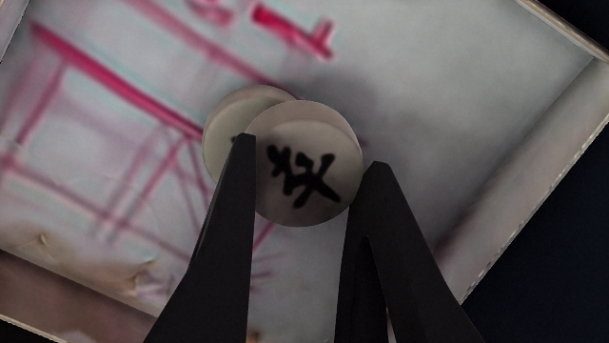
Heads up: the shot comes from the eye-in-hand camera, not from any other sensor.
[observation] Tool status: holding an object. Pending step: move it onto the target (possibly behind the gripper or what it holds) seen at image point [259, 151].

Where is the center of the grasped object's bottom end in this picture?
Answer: (297, 153)

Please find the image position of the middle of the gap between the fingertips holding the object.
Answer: (306, 162)

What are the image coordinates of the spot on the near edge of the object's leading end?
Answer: (290, 99)

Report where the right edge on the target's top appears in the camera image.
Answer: (316, 143)

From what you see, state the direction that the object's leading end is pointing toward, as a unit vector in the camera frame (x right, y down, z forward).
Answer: [-0.11, -0.50, 0.86]

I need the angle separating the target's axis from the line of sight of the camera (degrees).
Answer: 22°

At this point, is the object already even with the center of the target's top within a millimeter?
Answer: No

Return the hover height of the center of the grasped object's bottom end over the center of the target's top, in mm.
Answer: 6 mm

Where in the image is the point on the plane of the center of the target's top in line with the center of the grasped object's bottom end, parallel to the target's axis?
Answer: (295, 143)

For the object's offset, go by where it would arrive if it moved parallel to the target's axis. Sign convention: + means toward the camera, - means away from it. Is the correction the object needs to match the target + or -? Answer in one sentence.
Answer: The correction is -.

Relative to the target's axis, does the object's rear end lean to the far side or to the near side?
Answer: Far side

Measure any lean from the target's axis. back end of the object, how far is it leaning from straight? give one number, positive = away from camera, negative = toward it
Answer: +7°
